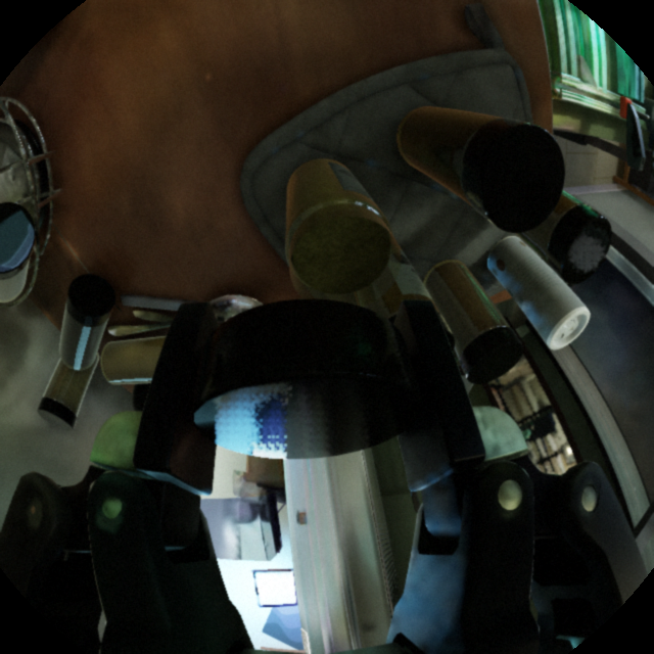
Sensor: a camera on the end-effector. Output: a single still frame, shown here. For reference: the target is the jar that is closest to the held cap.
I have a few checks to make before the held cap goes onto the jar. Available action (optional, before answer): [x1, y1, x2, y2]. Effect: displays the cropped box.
[100, 150, 460, 510]
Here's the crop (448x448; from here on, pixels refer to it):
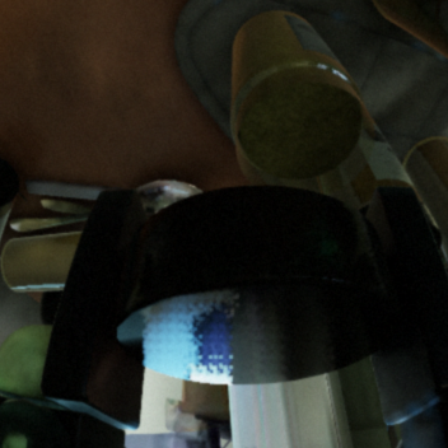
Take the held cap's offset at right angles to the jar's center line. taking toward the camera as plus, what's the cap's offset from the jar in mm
+8.0 mm
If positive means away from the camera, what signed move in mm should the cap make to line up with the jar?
+8.0 mm
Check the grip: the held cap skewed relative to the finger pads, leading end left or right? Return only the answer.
left
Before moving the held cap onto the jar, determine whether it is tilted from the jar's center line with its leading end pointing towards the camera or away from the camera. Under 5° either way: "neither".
neither
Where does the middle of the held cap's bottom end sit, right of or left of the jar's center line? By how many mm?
15.7 mm left
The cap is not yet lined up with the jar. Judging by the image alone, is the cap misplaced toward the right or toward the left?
Toward the left
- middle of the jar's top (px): (302, 131)
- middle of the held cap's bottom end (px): (254, 277)
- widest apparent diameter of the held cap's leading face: 256 px
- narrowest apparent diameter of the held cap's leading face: 143 px
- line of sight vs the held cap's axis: 59°
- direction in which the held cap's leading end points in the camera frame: [-0.10, -0.76, 0.64]
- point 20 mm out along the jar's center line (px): (314, 172)
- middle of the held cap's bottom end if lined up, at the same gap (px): (345, 286)
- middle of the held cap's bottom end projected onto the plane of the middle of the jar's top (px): (245, 118)
